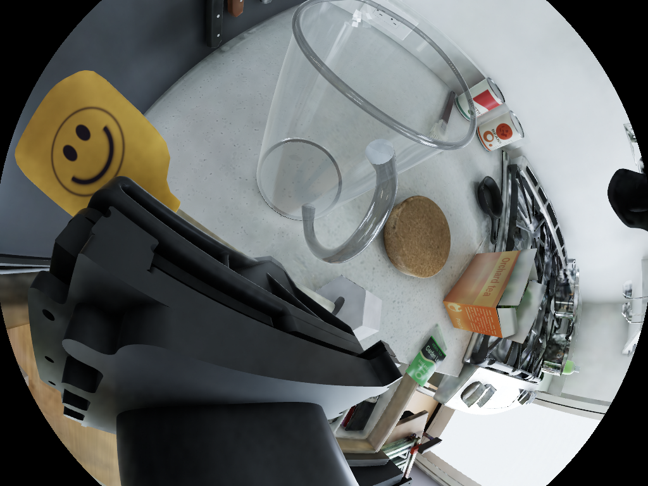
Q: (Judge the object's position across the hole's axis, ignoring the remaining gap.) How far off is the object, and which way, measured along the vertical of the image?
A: 7.0 mm toward the bottom
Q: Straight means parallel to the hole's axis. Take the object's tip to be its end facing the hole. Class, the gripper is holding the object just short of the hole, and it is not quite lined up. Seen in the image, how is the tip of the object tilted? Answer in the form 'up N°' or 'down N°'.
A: down 4°
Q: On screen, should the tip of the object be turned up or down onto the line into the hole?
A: up
